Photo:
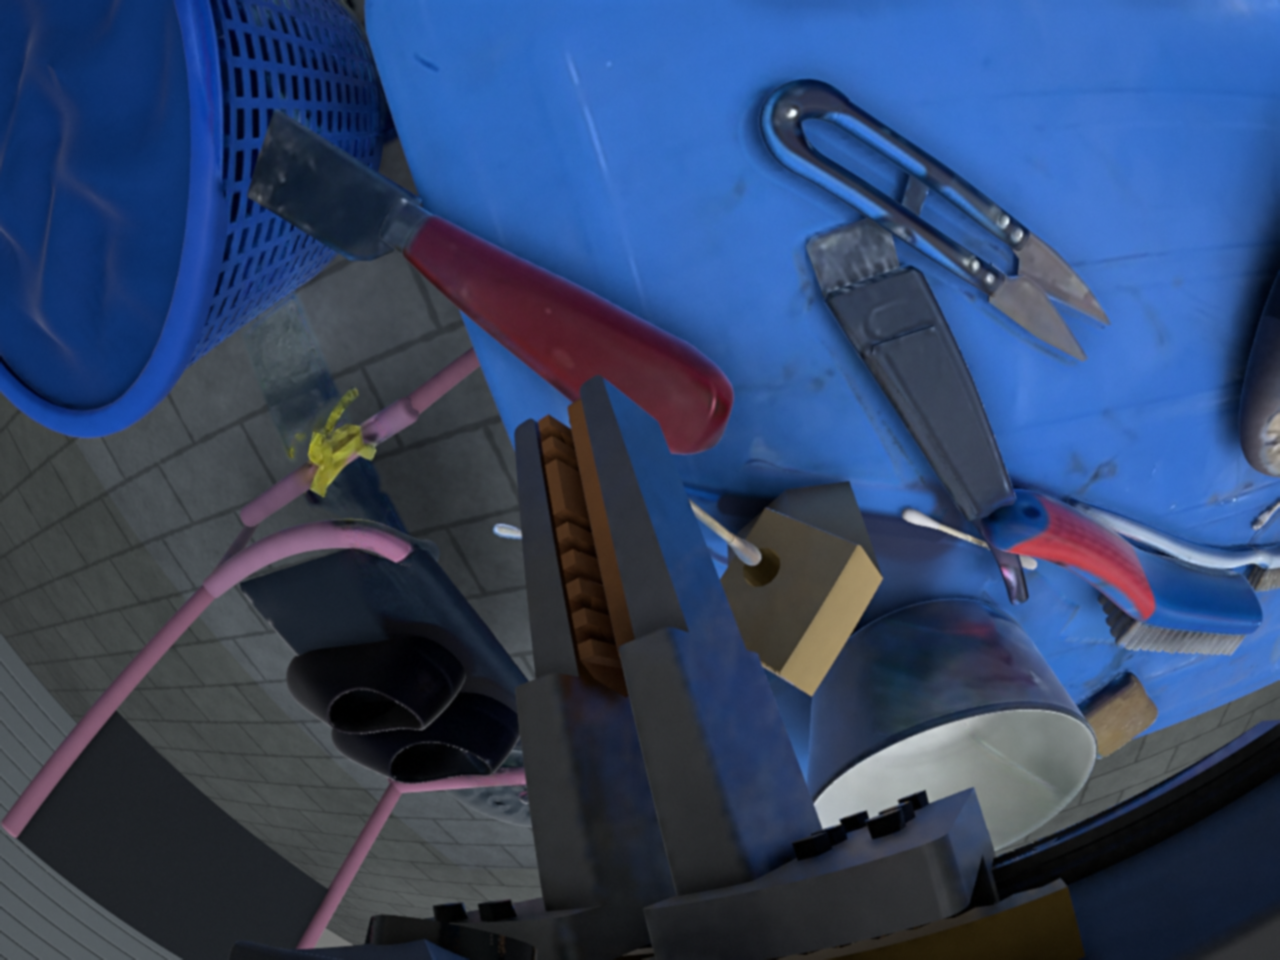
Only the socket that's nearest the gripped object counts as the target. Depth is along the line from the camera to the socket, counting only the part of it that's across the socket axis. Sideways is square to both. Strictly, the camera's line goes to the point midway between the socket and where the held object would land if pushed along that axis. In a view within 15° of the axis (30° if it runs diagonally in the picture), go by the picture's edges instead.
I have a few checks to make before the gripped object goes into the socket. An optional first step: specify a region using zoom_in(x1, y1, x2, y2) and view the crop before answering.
zoom_in(670, 450, 840, 620)
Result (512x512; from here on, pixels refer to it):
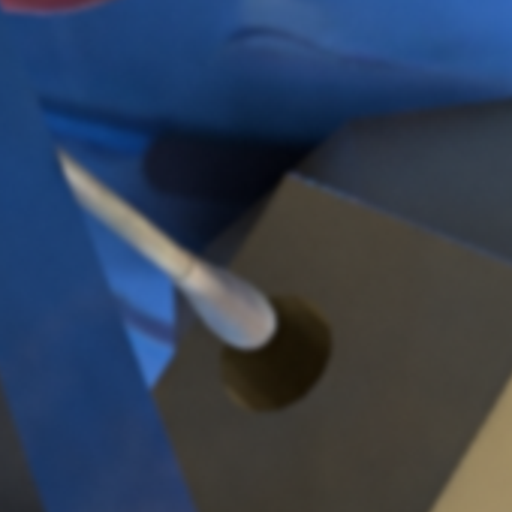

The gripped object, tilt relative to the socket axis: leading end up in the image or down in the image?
up

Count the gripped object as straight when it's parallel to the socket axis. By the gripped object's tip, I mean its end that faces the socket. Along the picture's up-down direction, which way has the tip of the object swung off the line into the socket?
Upward

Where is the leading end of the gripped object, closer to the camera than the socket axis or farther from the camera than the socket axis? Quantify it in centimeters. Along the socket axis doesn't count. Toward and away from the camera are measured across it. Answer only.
closer, 0.2 cm

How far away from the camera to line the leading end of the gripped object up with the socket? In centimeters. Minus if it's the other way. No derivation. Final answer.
0.2

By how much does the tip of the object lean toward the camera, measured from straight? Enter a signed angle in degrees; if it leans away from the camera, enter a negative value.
-8°

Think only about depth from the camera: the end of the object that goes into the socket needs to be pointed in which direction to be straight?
Toward the camera
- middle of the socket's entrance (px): (275, 353)
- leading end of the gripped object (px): (258, 329)
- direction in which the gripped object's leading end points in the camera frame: [0.53, 0.41, 0.74]
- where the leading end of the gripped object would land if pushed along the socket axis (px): (295, 365)
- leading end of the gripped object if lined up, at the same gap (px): (237, 316)
